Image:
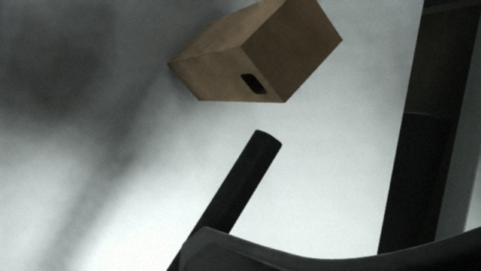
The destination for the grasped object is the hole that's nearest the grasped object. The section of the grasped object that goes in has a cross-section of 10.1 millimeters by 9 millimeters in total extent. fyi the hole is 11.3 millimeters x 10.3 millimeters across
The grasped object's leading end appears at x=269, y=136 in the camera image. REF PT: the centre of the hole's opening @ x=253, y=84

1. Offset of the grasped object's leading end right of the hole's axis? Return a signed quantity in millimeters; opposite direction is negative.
17.7
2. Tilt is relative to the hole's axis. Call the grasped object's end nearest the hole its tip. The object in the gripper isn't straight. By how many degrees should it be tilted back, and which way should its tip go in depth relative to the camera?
10°, tip away from the camera
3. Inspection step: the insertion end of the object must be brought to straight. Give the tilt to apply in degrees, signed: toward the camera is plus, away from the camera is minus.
-10°
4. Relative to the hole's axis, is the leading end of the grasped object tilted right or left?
Left
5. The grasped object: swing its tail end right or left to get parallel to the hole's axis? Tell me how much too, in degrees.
11 degrees left
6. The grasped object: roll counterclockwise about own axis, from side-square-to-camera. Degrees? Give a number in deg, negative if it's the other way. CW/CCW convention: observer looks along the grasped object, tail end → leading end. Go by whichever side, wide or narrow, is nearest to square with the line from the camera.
-33
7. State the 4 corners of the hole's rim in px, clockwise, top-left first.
x=239, y=74, x=252, y=73, x=269, y=94, x=254, y=94
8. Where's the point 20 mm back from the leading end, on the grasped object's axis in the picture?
x=241, y=182
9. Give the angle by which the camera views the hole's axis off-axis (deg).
69
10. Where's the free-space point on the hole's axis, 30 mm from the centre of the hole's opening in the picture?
x=199, y=140
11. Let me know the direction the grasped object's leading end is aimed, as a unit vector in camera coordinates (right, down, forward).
[0.53, -0.84, 0.09]
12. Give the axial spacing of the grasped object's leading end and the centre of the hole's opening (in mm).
10.9
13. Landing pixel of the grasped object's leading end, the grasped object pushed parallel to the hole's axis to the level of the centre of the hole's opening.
x=288, y=115
